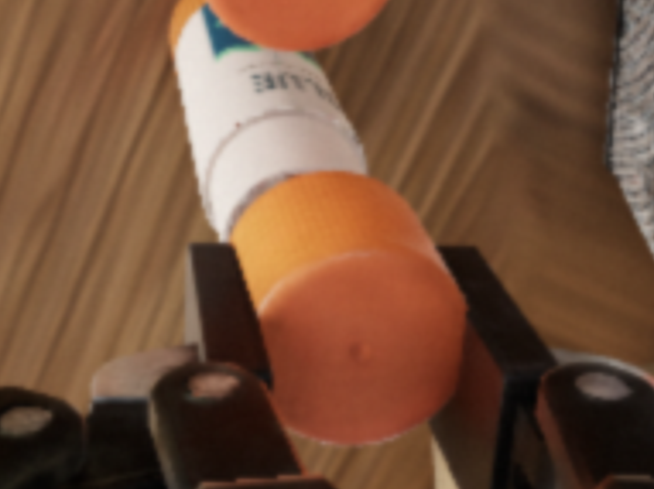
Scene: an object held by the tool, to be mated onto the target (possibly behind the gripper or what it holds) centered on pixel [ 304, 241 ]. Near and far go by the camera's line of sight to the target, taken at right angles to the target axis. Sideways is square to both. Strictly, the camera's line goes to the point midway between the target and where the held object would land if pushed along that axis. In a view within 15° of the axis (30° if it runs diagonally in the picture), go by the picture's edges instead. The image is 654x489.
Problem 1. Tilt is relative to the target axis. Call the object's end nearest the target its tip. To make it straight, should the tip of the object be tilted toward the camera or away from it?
The tip should be tilted 3° toward the camera.
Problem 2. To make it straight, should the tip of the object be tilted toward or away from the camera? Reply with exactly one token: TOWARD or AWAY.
TOWARD
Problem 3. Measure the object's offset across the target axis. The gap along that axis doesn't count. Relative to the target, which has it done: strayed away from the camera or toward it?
toward
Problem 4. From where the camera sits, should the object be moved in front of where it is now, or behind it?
behind
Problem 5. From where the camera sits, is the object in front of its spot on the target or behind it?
in front
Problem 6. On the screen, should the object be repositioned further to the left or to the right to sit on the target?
It should be repositioned further to the left.
